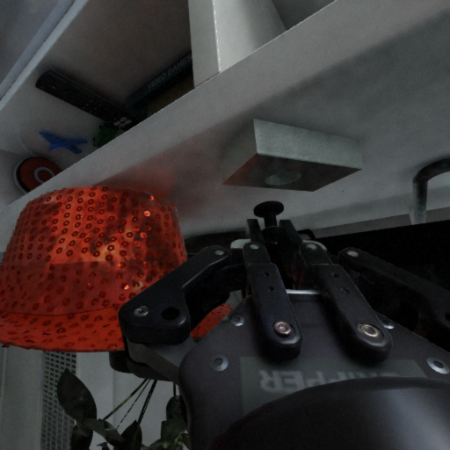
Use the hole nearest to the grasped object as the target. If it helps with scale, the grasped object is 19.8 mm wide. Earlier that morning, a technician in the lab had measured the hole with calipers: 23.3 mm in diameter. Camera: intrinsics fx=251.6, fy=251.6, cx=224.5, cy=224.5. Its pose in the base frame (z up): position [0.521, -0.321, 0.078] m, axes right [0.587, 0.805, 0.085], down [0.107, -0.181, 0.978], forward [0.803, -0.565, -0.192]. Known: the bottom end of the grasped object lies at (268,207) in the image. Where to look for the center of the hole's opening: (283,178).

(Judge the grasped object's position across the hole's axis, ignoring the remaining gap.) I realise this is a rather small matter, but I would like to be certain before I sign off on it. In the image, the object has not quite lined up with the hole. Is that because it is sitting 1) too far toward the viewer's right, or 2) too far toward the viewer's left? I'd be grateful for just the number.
2
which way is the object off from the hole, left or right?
left
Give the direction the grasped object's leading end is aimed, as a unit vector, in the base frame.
[0.17, -0.12, -0.98]
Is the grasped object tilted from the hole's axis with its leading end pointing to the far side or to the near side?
far side
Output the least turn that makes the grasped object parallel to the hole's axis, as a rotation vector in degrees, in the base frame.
[7, 10, 0]
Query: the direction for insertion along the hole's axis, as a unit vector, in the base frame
[0.00, 0.00, -1.00]
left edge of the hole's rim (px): (265,181)
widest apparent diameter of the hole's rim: 37 px
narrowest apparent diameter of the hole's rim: 12 px
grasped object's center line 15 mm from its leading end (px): (271,228)
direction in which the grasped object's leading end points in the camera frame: [-0.08, -0.92, 0.39]
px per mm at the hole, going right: 1.6
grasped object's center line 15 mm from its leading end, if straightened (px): (270,229)
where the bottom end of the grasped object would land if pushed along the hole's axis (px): (265,182)
